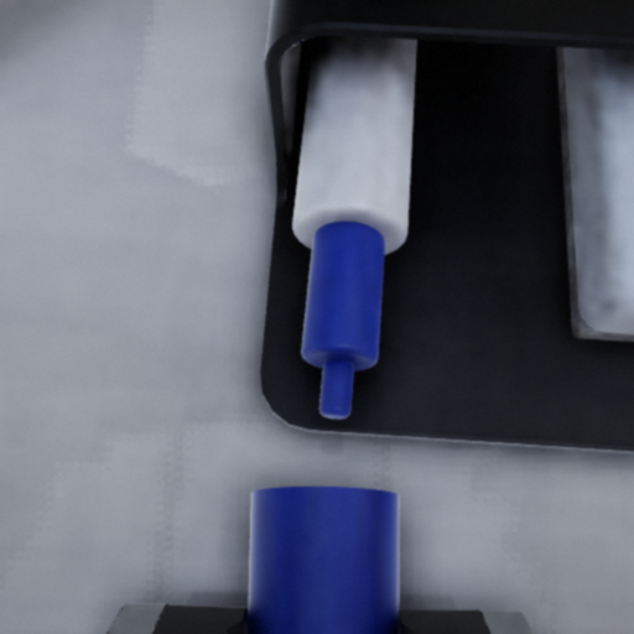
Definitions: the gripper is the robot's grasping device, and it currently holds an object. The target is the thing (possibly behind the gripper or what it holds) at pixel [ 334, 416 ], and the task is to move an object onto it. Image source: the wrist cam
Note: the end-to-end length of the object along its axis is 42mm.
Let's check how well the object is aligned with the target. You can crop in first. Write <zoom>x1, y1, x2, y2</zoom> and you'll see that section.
<zoom>160, 324, 470, 634</zoom>
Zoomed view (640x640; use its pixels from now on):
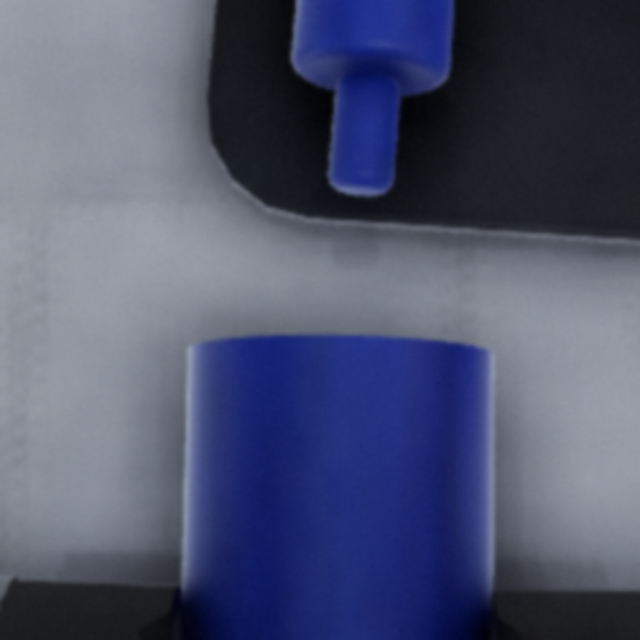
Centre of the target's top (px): (360, 191)
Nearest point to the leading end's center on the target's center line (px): (349, 358)
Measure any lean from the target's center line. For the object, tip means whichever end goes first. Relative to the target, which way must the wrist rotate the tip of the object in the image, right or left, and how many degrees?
Right, 3 degrees
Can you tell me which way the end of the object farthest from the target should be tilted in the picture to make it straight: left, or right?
Left
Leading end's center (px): (340, 353)
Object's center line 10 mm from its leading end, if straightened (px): (329, 524)
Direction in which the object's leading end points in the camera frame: [0.02, -0.94, 0.35]
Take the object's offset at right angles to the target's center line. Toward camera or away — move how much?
3.0 mm away from the camera.
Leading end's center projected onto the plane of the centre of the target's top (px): (352, 180)
